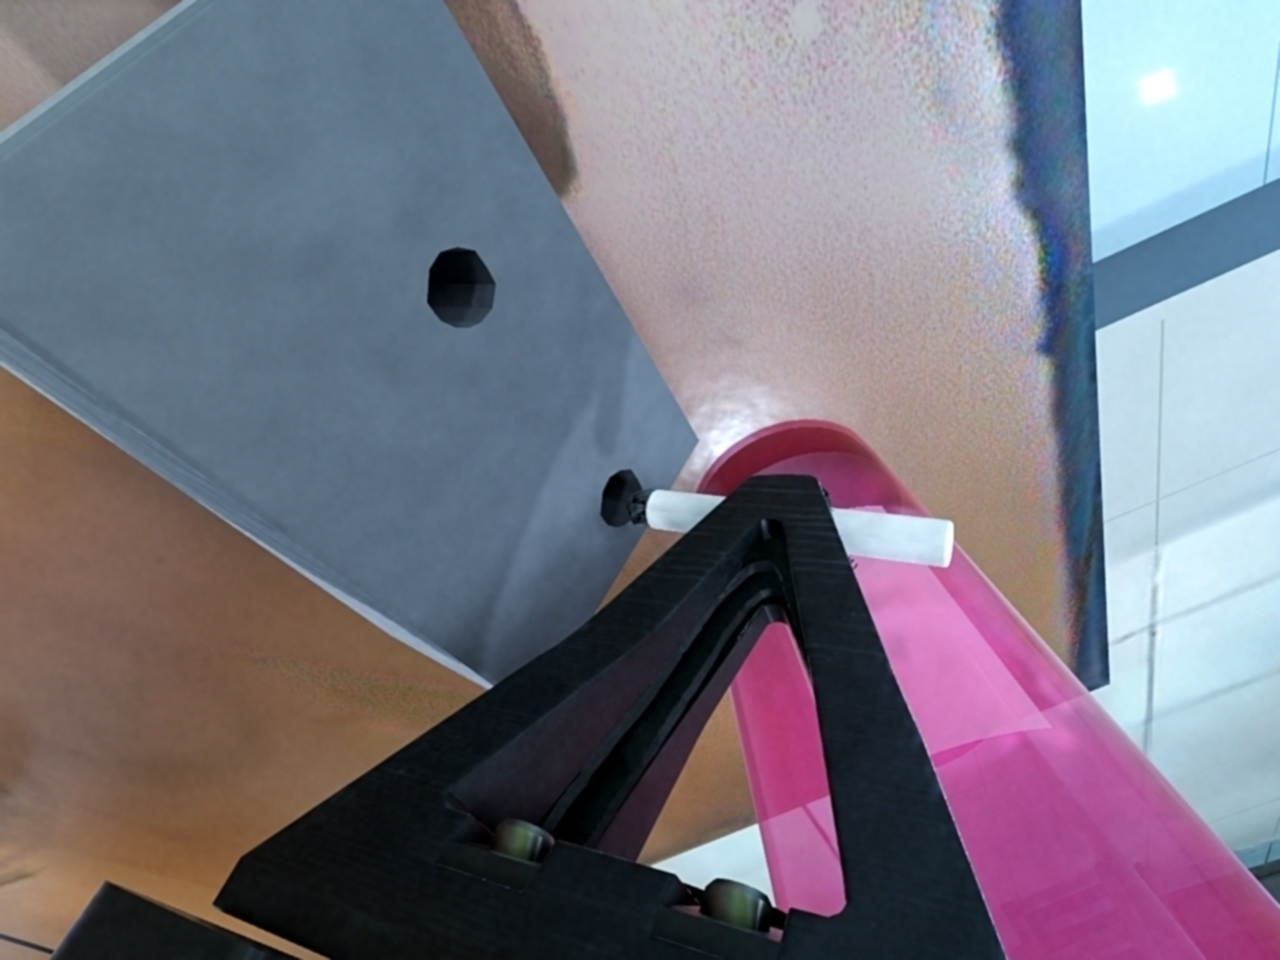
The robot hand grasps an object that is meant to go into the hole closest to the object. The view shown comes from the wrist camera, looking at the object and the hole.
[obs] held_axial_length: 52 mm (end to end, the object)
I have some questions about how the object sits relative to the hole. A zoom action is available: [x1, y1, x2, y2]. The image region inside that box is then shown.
[510, 350, 750, 590]
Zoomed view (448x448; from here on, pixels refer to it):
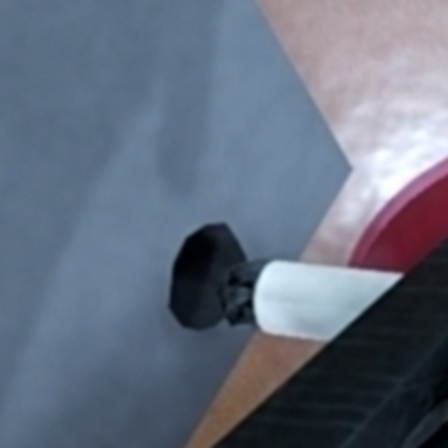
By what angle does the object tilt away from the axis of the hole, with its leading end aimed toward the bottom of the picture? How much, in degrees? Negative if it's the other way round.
7
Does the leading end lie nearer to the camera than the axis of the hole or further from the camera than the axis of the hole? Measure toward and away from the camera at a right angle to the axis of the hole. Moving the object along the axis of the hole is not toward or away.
nearer
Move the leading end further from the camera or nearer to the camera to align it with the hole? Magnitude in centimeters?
further, 0.51 cm
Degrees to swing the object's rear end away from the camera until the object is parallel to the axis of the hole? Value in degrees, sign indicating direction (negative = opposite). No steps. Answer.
-10
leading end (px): (219, 288)
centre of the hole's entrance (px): (208, 279)
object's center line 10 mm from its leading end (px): (315, 300)
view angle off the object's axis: 61°
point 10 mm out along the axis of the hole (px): (287, 299)
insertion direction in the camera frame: [-0.76, -0.17, 0.63]
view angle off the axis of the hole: 50°
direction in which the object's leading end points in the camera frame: [-0.88, -0.09, 0.47]
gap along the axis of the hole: 0.58 cm
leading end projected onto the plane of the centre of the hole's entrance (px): (174, 277)
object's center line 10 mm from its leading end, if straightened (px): (303, 310)
